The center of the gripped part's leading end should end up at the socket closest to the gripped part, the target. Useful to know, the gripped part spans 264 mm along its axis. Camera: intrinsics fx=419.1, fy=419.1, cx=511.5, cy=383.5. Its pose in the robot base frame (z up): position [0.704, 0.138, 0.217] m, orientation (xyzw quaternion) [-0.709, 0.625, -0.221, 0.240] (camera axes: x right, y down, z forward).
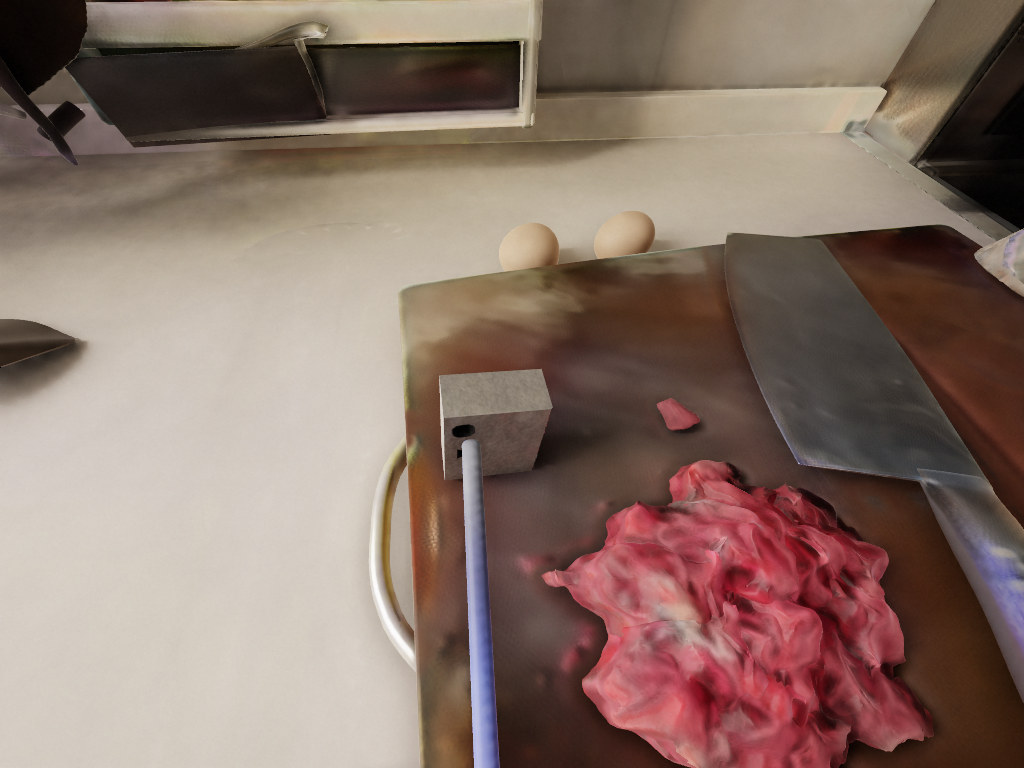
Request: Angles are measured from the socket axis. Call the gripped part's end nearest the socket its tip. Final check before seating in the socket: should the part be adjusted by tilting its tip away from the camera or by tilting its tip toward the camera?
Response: It should be adjusted by tilting its tip 7° away from the camera.

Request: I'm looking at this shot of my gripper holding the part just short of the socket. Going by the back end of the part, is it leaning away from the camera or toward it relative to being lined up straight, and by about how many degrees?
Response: Away from the camera, 7°

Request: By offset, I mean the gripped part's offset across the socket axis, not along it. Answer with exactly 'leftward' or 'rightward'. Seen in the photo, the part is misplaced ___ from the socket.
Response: rightward

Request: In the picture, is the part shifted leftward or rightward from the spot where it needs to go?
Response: It's shifted rightward.

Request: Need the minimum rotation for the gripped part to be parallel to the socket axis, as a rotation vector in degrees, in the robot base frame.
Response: [-2, 7, 5]

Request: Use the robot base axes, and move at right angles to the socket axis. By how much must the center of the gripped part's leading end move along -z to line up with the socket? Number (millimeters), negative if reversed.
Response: 1.7

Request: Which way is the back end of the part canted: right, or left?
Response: It's canted left.

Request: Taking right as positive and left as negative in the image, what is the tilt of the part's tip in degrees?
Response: 5°

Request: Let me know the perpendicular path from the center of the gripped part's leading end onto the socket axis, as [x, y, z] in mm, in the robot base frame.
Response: [-0.7, 2.2, -1.7]
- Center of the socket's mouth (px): (463, 431)
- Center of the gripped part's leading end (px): (471, 442)
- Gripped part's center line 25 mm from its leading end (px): (474, 509)
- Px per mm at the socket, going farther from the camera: 1.4
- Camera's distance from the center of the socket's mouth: 16.3 cm
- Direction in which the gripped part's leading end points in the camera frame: [-0.10, -0.85, 0.51]
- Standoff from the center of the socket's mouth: 6.3 mm
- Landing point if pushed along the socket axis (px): (469, 427)
